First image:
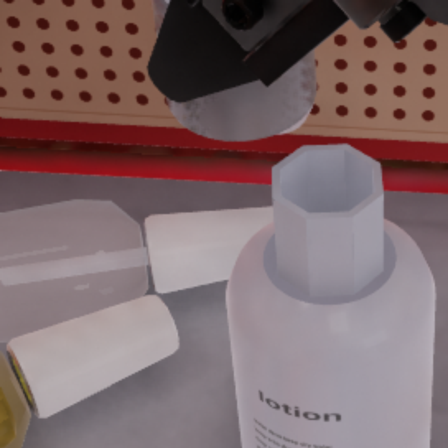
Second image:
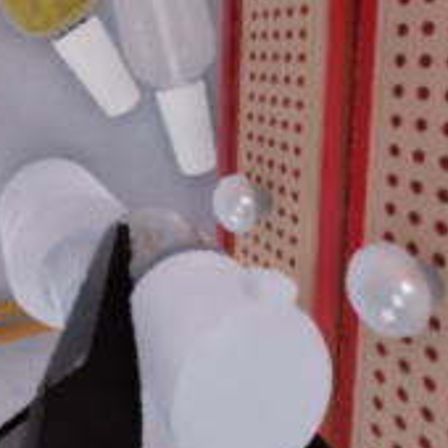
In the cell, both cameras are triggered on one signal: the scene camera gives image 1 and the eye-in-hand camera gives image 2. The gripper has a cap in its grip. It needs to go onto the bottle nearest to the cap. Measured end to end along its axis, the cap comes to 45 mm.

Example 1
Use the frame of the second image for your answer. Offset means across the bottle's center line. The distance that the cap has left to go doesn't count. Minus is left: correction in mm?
-5.2 mm
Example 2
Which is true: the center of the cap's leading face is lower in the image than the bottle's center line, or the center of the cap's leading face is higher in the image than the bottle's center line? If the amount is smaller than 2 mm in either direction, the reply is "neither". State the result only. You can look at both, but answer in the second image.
higher
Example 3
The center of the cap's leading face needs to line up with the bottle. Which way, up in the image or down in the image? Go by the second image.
down
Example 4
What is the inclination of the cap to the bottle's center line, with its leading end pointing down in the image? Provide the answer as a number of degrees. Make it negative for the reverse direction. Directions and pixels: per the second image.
+1.2
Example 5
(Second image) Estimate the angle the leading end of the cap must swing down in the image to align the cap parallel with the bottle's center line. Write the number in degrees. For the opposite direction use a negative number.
-1.2
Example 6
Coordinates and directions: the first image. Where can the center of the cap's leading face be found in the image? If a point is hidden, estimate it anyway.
(242, 96)
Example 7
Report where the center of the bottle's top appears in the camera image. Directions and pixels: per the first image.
(327, 180)
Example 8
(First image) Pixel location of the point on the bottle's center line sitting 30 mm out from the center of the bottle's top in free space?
(322, 36)
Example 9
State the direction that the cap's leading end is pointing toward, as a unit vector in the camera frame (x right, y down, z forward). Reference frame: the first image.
[0.00, 0.69, 0.73]
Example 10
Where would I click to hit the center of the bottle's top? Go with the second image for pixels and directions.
(102, 306)
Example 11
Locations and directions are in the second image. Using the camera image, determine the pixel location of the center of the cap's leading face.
(142, 266)
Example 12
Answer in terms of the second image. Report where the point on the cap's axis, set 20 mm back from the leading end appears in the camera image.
(180, 309)
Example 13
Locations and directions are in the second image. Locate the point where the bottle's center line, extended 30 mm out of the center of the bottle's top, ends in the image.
(145, 385)
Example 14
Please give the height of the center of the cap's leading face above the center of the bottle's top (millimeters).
13.2
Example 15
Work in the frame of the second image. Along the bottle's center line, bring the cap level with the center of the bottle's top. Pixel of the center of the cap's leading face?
(124, 243)
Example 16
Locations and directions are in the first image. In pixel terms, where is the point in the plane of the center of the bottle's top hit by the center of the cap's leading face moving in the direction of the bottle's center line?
(247, 156)
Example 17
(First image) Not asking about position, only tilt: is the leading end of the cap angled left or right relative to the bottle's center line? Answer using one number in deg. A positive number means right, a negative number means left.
+1.2
